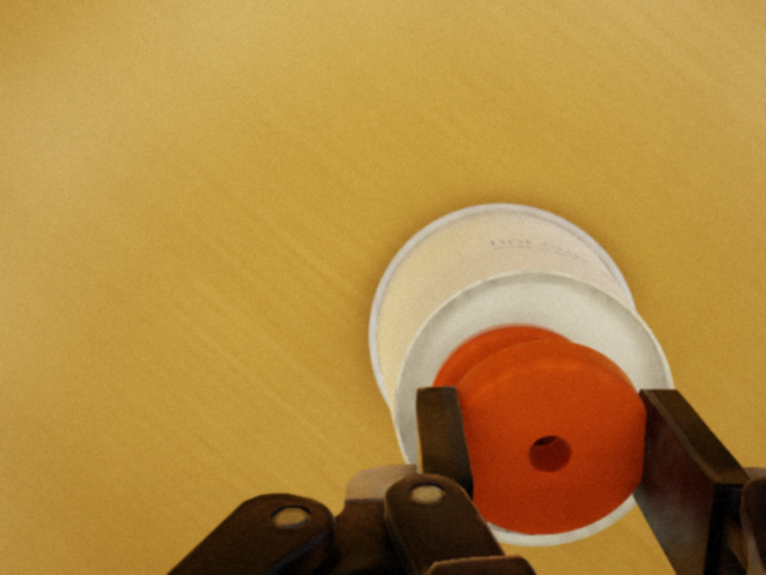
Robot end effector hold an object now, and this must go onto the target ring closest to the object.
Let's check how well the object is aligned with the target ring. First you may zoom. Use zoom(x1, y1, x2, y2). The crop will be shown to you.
zoom(380, 215, 740, 575)
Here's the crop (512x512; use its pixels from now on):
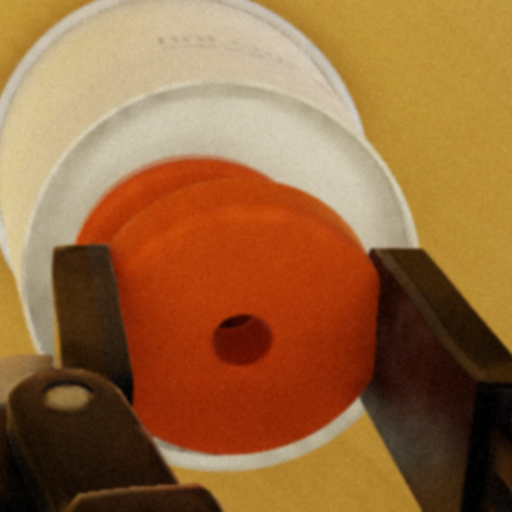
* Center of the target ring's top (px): (199, 291)
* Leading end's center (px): (228, 299)
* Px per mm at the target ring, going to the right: 7.1
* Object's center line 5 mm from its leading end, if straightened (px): (232, 307)
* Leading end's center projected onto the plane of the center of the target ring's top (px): (220, 279)

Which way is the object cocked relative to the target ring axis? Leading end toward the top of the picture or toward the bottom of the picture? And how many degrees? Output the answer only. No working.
19° up

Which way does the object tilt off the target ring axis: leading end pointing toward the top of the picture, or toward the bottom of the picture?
Up

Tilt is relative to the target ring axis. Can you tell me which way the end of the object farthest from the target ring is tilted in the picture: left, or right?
Right

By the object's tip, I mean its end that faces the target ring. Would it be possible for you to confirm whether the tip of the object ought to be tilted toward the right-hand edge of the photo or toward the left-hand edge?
It ought to be tilted toward the right-hand edge.

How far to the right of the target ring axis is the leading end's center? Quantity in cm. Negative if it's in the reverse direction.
0.28

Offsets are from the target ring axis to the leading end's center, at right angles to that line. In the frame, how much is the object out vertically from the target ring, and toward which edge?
1.7 mm, toward the top edge
